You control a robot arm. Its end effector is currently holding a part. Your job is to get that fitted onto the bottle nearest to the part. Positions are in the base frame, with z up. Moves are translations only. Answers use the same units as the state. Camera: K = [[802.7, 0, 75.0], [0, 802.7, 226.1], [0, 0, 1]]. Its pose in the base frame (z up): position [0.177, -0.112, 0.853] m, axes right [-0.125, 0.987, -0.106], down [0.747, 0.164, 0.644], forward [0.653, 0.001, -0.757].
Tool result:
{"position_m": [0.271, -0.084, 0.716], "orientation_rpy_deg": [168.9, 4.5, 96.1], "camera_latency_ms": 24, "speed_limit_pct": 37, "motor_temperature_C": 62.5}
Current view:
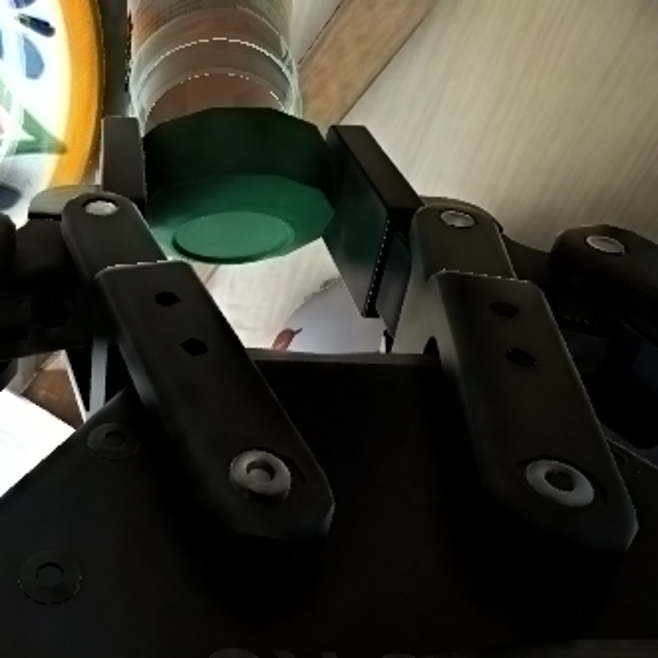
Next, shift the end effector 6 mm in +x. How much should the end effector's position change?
[0.006, 0.000, 0.000]
